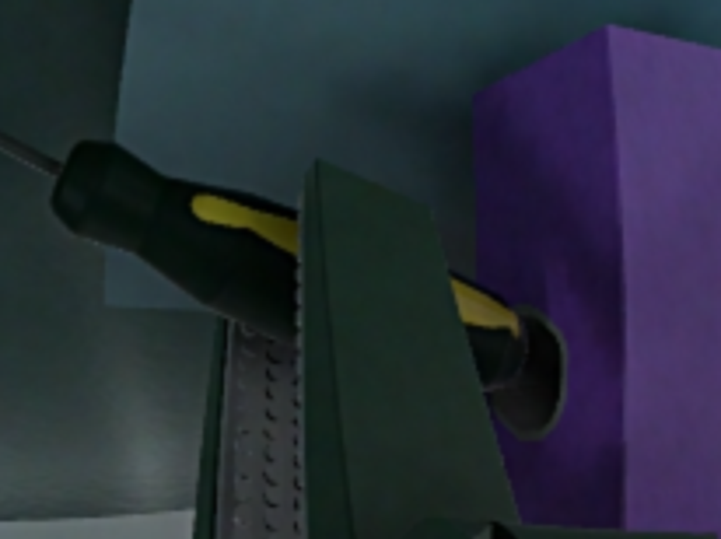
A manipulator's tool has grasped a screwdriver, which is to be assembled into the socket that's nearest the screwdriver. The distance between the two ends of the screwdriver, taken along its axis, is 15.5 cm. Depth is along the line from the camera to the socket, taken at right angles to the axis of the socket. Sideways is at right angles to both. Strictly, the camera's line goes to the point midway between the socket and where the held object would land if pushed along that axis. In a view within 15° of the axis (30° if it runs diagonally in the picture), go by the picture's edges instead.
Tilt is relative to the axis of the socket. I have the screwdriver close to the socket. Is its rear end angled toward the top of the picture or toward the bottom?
Top
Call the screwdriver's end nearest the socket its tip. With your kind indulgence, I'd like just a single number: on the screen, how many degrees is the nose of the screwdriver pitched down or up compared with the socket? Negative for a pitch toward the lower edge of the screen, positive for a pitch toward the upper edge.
-18°
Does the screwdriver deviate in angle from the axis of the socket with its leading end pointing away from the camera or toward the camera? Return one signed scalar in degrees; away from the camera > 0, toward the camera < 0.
+8
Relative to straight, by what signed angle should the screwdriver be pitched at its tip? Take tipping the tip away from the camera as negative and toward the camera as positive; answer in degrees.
+8°
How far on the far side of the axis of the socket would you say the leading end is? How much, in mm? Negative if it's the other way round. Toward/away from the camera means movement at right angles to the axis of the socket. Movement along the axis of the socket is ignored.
-6.6
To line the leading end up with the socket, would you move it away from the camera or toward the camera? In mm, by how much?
Away, 6.6 mm
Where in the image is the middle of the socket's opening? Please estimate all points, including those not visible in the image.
(524, 373)
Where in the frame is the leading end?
(509, 355)
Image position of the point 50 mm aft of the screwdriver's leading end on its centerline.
(292, 276)
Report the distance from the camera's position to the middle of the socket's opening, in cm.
16.0 cm
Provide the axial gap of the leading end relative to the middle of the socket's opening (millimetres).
7.6 mm
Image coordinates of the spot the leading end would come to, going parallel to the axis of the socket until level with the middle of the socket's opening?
(540, 352)
